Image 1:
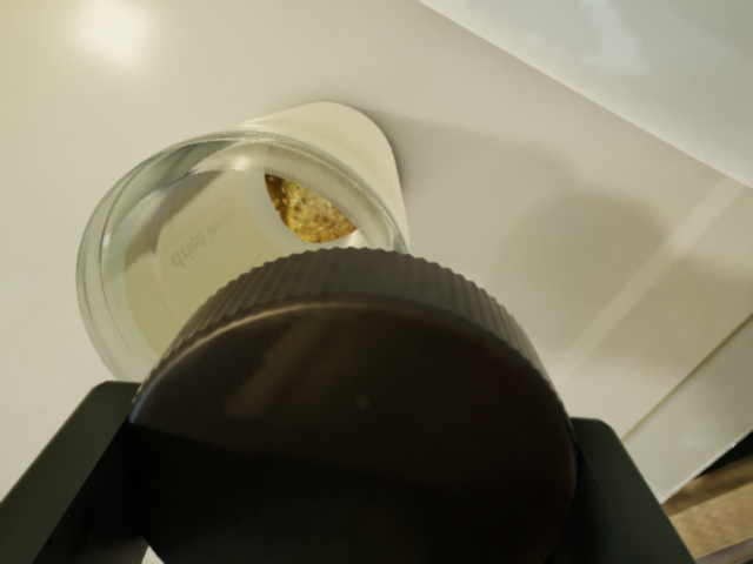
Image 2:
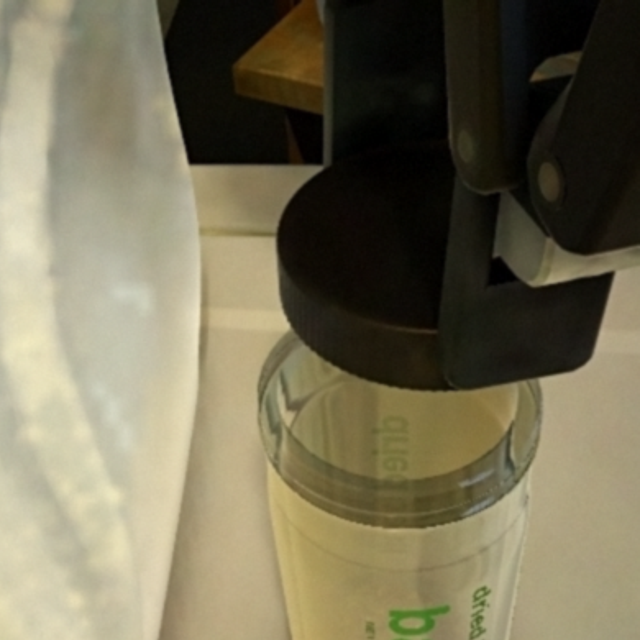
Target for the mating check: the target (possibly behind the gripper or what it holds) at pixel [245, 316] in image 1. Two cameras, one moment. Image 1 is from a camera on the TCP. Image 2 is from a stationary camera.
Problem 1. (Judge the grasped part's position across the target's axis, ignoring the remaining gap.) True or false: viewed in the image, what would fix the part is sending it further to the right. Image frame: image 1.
False
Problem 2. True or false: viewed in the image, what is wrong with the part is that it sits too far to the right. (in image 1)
True
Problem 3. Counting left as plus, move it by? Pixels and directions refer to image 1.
18 mm
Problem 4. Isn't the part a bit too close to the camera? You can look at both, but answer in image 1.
No
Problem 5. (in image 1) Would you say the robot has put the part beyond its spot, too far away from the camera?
Yes
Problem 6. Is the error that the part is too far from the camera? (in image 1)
Yes
